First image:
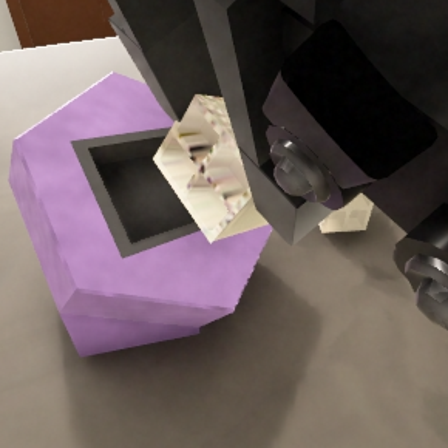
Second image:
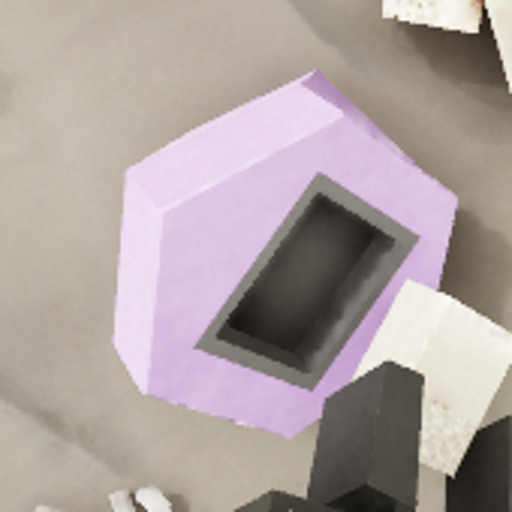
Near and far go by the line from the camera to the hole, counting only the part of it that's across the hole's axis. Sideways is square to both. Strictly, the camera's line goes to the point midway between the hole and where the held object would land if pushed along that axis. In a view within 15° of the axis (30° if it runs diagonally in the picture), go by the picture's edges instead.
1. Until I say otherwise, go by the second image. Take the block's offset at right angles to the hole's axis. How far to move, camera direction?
11.9 mm toward the camera.
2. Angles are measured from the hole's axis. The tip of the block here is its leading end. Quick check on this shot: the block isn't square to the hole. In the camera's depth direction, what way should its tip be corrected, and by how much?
Toward the camera, 13°
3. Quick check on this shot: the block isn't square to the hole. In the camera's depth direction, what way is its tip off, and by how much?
Away from the camera, 13°
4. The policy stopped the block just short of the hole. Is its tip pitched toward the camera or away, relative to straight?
Its tip is pitched away from the camera.
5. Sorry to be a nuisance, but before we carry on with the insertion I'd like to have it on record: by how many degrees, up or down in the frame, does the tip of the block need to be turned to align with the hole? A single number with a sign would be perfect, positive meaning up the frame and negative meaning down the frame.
+8°
